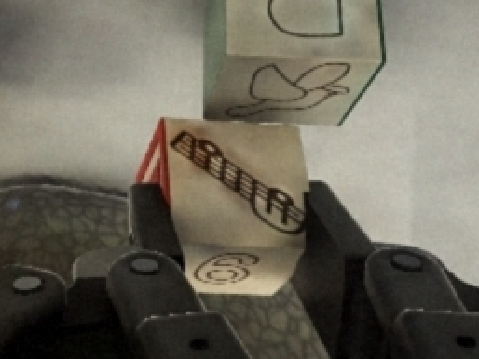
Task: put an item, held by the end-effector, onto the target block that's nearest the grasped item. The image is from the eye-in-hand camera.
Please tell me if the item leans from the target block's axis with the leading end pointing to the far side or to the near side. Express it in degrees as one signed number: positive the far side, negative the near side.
4
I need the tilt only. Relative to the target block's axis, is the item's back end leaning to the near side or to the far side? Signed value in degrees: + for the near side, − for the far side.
4
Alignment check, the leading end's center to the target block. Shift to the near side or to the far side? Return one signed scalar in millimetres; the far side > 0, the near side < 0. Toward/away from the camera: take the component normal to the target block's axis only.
-16
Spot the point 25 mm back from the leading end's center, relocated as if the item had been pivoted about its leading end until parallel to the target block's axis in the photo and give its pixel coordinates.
(214, 257)
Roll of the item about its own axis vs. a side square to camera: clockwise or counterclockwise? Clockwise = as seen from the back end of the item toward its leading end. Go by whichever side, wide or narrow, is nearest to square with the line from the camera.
clockwise
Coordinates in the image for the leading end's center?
(213, 152)
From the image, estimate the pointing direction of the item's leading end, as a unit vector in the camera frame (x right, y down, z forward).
[0.00, -0.88, 0.47]
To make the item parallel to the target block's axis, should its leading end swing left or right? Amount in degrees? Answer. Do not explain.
right, 4°
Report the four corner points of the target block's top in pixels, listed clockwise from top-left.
(224, 53), (387, 61), (340, 128), (202, 121)
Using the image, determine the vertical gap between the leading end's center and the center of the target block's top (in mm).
6 mm
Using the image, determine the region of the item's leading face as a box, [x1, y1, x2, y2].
[135, 116, 300, 184]
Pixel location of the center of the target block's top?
(287, 93)
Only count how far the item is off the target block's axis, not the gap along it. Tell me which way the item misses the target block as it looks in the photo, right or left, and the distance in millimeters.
Left, 16 millimeters
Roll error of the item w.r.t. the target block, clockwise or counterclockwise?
clockwise
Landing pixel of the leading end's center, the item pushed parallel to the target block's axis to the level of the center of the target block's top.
(212, 128)
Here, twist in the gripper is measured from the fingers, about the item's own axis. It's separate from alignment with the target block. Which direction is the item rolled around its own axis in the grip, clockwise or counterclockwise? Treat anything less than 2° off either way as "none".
clockwise
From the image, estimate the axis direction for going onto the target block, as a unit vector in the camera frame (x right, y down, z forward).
[0.05, -0.92, 0.39]
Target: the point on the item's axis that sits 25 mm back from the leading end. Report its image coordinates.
(222, 254)
